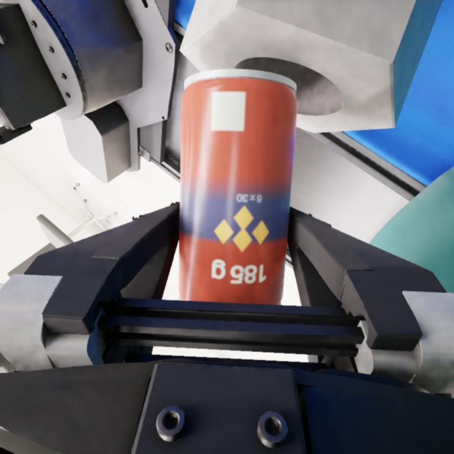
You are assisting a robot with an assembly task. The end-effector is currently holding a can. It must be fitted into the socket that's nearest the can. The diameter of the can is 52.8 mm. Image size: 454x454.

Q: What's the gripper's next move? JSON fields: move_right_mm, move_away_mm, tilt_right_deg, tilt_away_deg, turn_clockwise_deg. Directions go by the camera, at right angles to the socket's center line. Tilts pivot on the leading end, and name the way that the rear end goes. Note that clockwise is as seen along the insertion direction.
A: {"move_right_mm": 21.3, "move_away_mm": 5.4, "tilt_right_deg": -17, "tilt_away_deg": -7, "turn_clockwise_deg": 0}
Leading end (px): x=240, y=87
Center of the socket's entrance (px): x=287, y=90
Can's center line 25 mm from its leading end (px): x=237, y=143
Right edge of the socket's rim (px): x=339, y=109
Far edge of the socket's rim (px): x=277, y=108
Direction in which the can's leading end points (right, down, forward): [0.04, -0.98, -0.17]
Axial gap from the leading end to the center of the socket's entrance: 8.1 mm
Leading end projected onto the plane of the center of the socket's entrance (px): x=246, y=69
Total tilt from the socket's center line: 18.1°
